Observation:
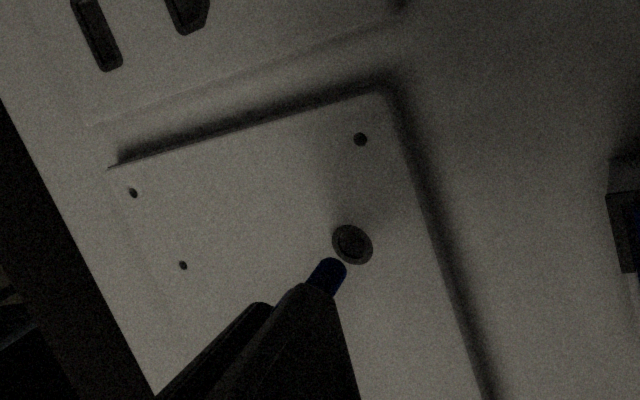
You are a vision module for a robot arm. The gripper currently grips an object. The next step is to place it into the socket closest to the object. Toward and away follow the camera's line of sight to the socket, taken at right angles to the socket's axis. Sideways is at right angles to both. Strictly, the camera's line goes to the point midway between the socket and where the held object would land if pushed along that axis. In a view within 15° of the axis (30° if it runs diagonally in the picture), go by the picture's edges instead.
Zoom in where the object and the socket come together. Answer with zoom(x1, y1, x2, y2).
zoom(280, 210, 380, 310)
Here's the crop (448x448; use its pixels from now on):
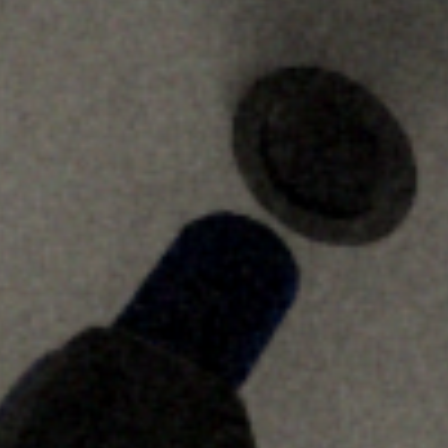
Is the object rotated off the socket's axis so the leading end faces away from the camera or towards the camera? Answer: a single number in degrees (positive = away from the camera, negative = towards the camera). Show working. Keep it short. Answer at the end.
Leading end at [235, 268]
10 mm back along its center line: [180, 349]
If it were straight, that would be at [159, 356]
The difference has a component of 17.4 px towards the camera
At about 12.51 px/mm, that's 17.4 / 12.51 = 1.4 mm
Its tail end leans asin(1.4 / 10) = 8° that way, so its leading end points away from the camera
Final answer: 8
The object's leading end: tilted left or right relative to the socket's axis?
left
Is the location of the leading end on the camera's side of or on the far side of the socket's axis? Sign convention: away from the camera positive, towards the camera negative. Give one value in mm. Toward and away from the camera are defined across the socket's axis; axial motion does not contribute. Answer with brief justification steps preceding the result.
Leading end at [235, 268], socket at [322, 158]
Gap along the axis ≈ 9.0 mm
Pushed straight in, it lands at [297, 197]
Its miss has a component of 45.9 px away from the camera
Scale that way ≈ 12.23 px/mm
Offset = 45.9 / 12.23 = 3.8 mm
Final answer: 3.8
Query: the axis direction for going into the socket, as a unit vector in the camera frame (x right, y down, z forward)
[0.46, -0.41, 0.79]
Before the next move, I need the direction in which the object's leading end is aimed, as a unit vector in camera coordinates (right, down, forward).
[0.34, -0.36, 0.87]
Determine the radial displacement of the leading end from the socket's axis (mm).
3.8
